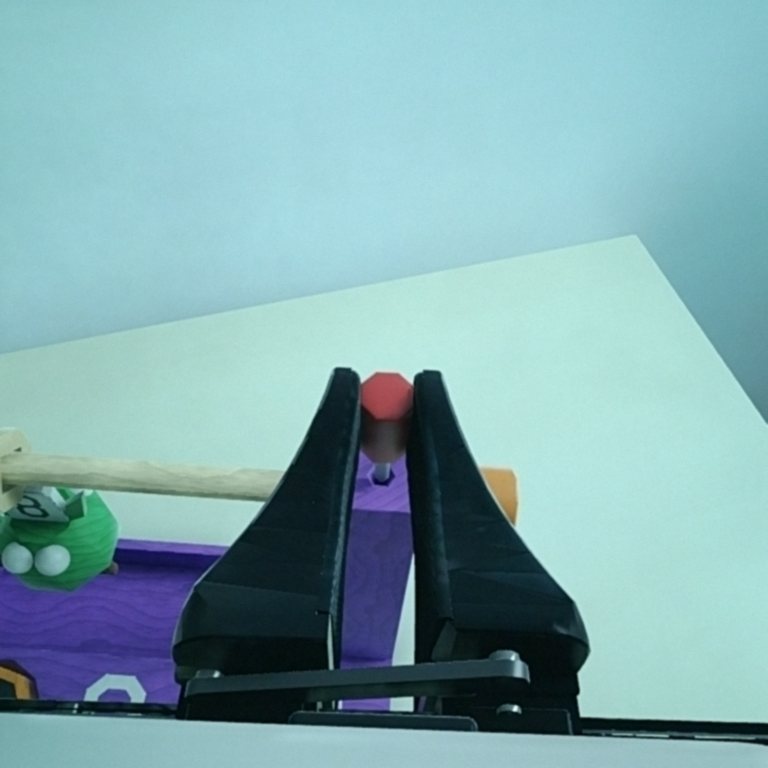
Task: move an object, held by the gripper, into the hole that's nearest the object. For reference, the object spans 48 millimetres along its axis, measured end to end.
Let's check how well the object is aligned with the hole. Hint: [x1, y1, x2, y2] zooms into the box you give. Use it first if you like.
[330, 420, 440, 530]
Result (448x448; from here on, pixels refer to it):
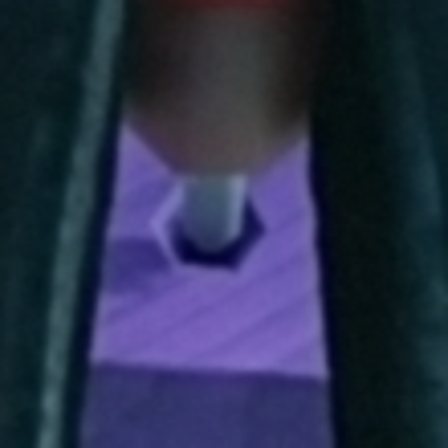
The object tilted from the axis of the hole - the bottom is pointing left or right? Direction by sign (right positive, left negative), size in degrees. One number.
0
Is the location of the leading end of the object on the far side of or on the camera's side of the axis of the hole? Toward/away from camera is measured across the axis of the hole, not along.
Camera's side
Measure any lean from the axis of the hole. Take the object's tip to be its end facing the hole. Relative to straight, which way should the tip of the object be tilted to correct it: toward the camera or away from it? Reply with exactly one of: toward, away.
toward
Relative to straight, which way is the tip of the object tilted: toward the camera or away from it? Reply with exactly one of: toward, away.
away
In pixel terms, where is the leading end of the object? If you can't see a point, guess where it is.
(210, 237)
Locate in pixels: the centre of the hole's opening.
(207, 226)
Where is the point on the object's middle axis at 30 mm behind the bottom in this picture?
(223, 42)
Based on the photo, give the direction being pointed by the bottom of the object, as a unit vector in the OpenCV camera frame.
[-0.03, 0.51, 0.86]
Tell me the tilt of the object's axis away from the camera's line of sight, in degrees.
23 degrees
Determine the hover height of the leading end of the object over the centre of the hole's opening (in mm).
1.7 mm
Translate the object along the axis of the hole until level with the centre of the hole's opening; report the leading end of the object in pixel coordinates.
(209, 248)
